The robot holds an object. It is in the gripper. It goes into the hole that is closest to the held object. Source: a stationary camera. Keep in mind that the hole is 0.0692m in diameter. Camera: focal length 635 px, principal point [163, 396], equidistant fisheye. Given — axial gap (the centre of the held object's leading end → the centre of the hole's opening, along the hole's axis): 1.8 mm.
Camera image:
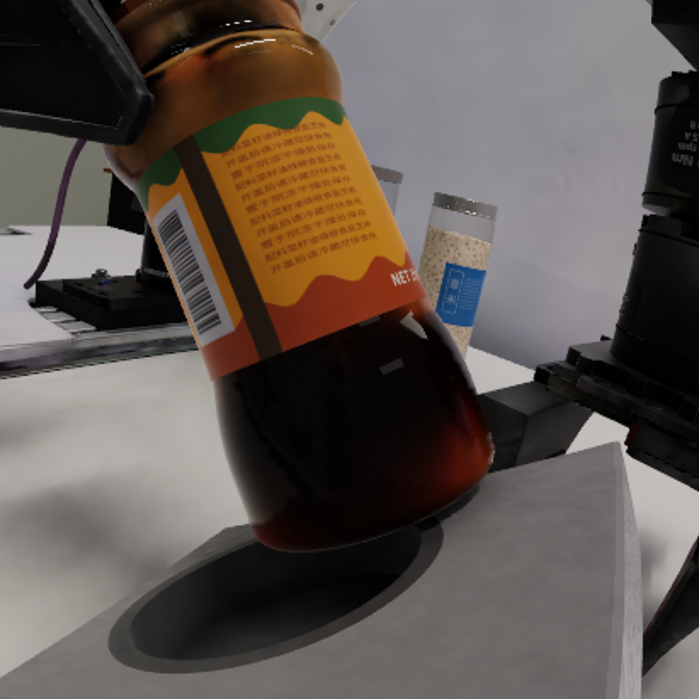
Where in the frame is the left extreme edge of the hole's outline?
[131, 621]

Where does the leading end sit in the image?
[378, 502]

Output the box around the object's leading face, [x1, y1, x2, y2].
[266, 456, 492, 557]

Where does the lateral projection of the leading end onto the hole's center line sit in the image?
[269, 572]

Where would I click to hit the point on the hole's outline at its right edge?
[417, 527]

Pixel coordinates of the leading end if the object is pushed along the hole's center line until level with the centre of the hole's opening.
[380, 509]

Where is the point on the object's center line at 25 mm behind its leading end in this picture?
[346, 413]

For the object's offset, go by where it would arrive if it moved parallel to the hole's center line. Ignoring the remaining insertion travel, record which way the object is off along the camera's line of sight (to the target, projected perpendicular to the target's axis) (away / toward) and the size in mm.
Away, 24.6 mm

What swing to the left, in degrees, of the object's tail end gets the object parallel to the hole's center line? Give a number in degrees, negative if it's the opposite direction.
-1

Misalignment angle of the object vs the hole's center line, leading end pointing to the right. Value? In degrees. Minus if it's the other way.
1

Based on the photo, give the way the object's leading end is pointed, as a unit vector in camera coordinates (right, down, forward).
[0.36, 0.93, -0.02]

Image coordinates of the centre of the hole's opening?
[272, 579]
